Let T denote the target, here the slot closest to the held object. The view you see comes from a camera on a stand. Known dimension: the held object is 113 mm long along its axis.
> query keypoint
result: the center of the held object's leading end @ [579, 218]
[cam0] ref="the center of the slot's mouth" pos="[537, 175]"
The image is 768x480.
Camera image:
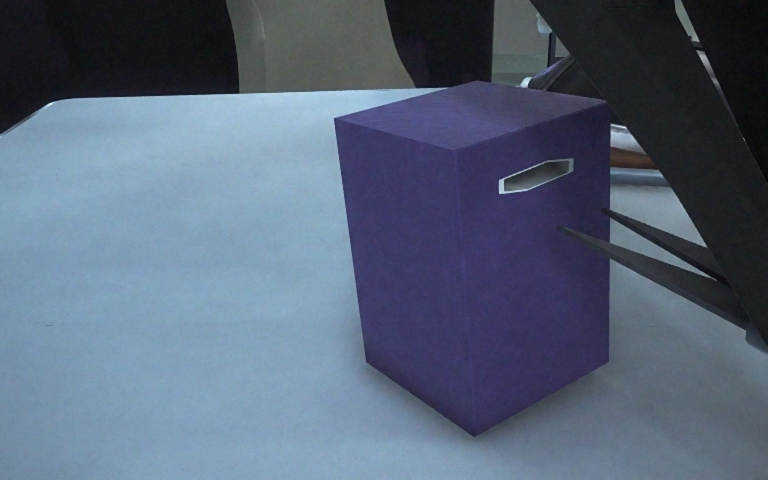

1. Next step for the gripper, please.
Tilt the held object's rear end 6° up in the image and 3° closer to the camera, pivoting on its leading end. Shift the held object 5.6 mm up in the image and 8.9 mm closer to the camera. Then guide it straight in.
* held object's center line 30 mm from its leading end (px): [714, 279]
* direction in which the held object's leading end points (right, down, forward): [-0.58, -0.37, 0.73]
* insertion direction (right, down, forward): [-0.57, -0.26, 0.78]
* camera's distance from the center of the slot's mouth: 15.6 cm
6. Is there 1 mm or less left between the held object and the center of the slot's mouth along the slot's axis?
no
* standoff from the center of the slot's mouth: 5.9 mm
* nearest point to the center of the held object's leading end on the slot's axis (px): [559, 181]
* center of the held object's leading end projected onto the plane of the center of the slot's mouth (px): [557, 211]
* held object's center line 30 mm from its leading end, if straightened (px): [716, 261]
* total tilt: 7°
